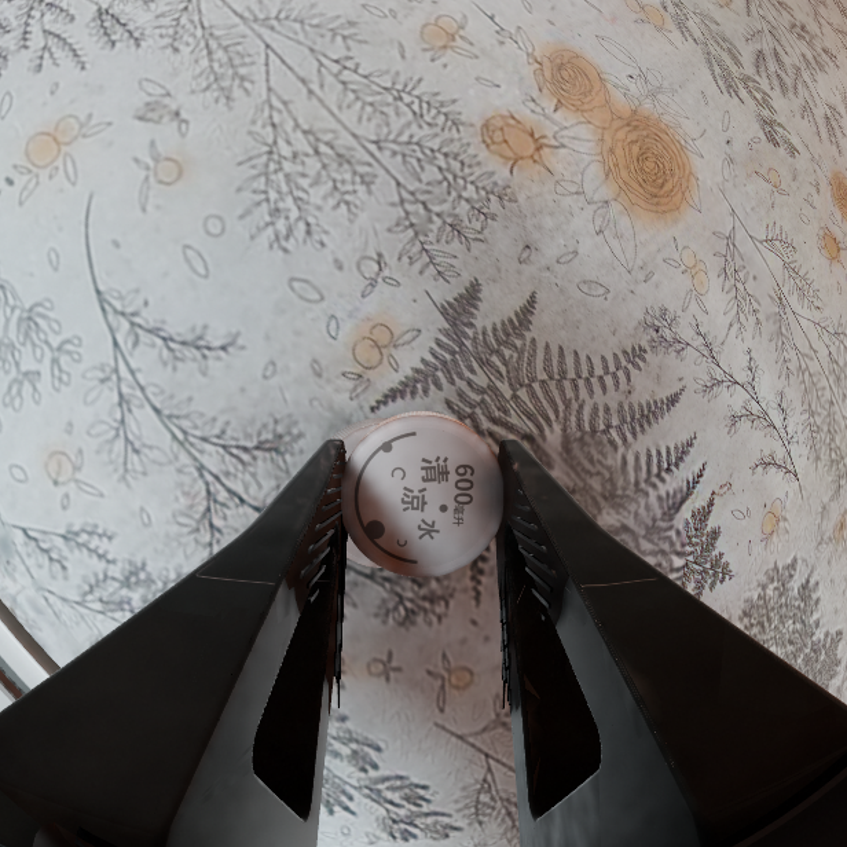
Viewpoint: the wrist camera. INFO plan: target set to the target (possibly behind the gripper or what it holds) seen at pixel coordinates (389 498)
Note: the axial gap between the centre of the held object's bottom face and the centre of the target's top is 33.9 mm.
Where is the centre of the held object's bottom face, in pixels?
(421, 486)
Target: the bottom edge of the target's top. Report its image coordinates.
(389, 569)
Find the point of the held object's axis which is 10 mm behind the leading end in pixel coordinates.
(422, 494)
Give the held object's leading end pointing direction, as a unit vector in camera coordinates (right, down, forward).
[0.01, 0.11, 0.99]
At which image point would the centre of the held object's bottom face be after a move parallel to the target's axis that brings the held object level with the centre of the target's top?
(385, 464)
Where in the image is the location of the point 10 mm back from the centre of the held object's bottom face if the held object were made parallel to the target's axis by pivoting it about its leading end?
(436, 495)
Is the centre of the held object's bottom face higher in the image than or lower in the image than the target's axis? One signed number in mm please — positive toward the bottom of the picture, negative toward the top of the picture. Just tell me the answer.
-9
